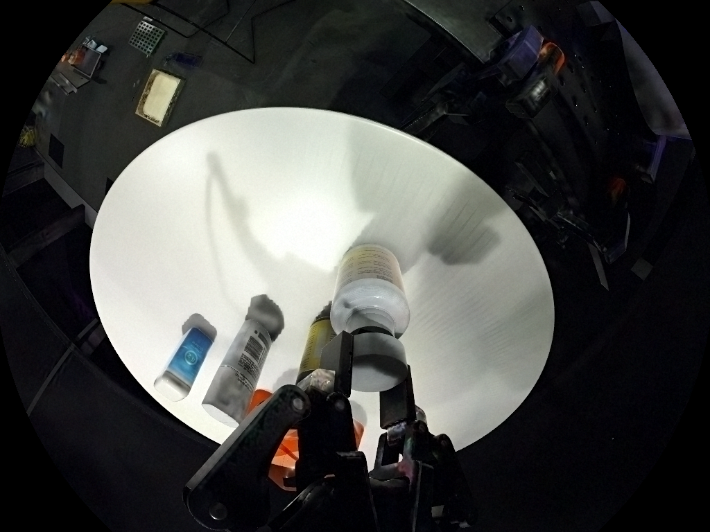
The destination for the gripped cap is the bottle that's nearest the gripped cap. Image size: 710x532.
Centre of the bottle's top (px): (370, 344)
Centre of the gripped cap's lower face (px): (371, 355)
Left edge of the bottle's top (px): (345, 344)
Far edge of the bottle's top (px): (370, 359)
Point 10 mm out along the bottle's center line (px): (370, 356)
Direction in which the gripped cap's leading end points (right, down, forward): [0.03, -0.53, 0.85]
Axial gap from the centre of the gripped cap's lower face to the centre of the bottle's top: 12 mm
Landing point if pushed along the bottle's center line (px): (371, 340)
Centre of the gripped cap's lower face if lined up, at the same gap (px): (370, 358)
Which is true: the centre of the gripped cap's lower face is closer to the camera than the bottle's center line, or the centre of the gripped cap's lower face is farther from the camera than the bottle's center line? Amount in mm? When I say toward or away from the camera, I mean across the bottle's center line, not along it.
3 mm closer
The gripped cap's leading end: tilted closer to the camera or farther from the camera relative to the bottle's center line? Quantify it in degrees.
4° closer
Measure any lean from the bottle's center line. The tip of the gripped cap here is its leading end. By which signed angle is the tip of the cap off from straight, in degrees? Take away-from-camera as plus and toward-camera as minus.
-4°
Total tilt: 4°
